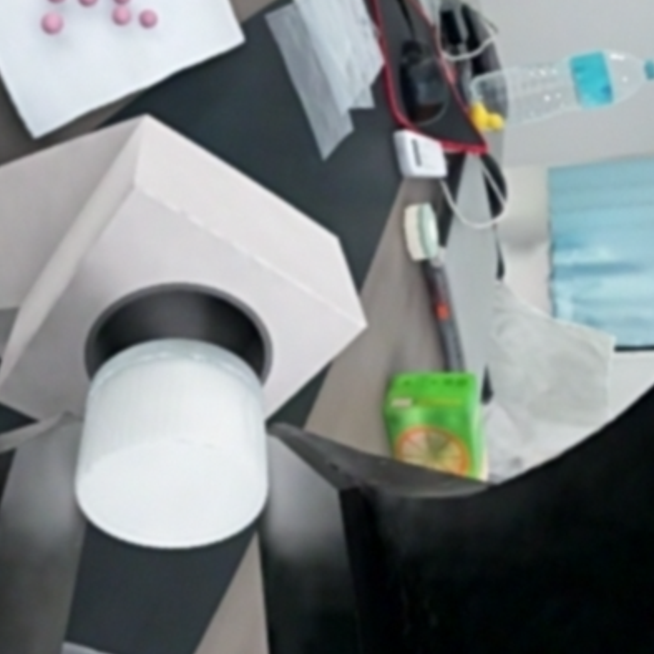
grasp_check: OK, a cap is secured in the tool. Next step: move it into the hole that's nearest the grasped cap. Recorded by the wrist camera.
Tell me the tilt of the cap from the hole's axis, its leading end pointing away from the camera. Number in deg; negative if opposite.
-2

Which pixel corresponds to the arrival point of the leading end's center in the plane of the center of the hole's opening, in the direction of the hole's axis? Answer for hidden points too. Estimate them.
(176, 374)

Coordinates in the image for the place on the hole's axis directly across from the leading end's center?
(176, 392)

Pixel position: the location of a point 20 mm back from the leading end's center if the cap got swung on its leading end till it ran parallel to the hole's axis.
(171, 494)

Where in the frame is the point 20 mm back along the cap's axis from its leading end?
(171, 497)

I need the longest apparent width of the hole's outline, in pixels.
174 px

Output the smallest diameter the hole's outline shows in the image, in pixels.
132 px

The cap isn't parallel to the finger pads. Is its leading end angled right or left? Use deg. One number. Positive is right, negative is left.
0

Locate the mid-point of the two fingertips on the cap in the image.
(172, 414)

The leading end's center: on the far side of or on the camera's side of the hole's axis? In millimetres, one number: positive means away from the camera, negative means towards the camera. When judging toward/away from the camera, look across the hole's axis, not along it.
+3.4

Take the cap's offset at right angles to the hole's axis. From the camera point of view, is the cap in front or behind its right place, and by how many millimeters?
Behind, 3.4 mm

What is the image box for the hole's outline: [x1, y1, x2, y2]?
[91, 289, 265, 421]

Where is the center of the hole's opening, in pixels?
(178, 361)

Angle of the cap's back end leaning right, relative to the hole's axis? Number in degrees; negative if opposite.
0

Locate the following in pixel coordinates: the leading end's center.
(175, 406)

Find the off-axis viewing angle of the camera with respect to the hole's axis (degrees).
41°
